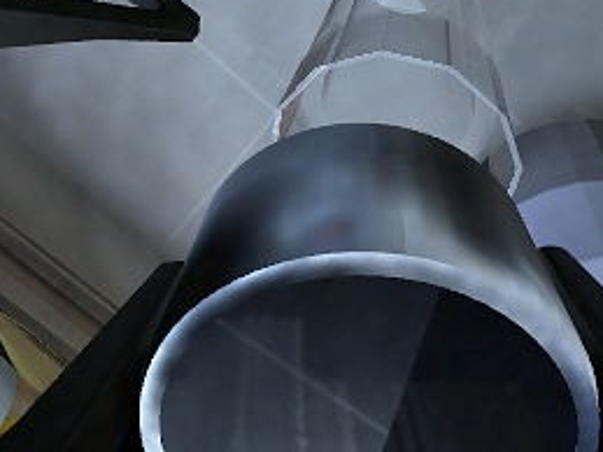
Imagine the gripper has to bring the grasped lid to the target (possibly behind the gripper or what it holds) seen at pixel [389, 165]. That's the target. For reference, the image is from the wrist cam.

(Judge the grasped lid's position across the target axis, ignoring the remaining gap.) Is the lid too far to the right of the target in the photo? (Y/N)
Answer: N

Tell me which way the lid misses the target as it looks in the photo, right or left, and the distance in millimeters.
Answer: Left, 2.9 millimeters

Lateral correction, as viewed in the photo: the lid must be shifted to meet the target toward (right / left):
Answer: Right

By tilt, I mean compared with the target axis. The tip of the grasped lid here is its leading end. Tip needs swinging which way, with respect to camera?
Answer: Toward the camera.

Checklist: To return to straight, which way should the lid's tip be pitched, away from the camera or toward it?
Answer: The tip should be pitched 6° toward the camera.

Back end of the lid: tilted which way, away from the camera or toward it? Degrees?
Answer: Toward the camera, 6°

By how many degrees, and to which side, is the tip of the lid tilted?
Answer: 8° to the left

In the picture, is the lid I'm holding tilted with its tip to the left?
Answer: Yes

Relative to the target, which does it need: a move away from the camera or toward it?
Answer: toward
